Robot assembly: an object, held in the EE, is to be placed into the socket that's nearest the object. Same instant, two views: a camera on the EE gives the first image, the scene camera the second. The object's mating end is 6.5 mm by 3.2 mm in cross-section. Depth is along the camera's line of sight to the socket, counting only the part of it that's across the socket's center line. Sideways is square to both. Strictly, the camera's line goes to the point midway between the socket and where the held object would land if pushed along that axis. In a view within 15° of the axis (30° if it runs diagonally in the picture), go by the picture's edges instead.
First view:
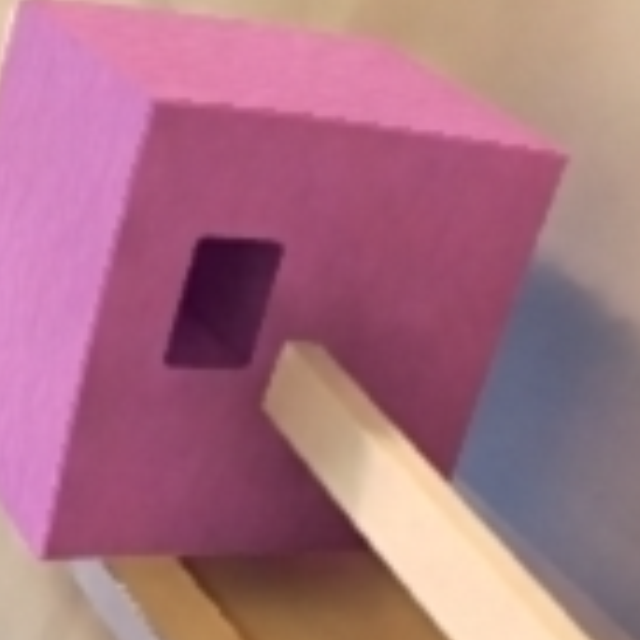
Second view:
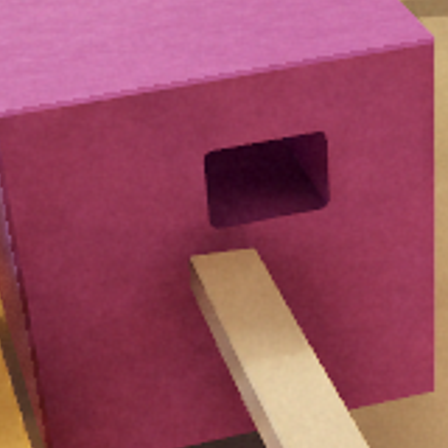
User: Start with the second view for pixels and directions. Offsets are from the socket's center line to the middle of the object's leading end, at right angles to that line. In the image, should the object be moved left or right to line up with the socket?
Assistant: Right
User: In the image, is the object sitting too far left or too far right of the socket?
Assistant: Left
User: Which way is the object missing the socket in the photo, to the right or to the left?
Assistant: It's missing it to the left.
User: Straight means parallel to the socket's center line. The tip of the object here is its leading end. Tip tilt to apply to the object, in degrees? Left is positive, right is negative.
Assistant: -2°
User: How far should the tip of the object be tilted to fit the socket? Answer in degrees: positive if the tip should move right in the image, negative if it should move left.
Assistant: +2°
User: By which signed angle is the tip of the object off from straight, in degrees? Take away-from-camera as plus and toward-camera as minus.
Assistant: +2°
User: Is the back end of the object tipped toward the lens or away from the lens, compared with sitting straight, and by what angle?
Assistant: Toward the lens, 2°
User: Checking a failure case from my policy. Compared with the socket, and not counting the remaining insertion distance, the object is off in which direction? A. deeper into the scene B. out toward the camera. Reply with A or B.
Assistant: A
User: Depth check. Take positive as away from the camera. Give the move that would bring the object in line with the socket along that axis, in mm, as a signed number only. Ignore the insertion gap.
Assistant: -4
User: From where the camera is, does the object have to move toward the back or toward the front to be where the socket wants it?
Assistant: front
